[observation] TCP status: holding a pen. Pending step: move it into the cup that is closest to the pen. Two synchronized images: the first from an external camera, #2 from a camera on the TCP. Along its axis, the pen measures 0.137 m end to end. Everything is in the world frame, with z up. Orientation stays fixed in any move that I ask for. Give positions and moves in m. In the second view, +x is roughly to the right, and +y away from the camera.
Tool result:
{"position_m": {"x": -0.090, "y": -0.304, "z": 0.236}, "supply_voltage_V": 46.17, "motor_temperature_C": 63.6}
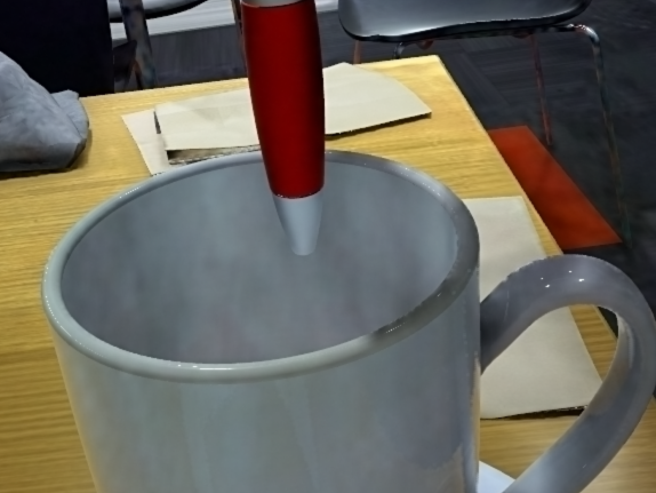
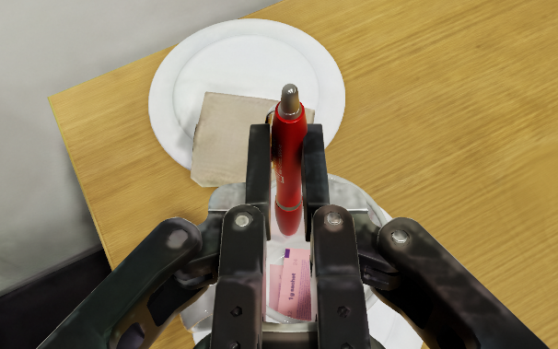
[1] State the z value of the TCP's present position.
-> 0.236
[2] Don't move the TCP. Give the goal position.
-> {"x": -0.090, "y": -0.304, "z": 0.236}
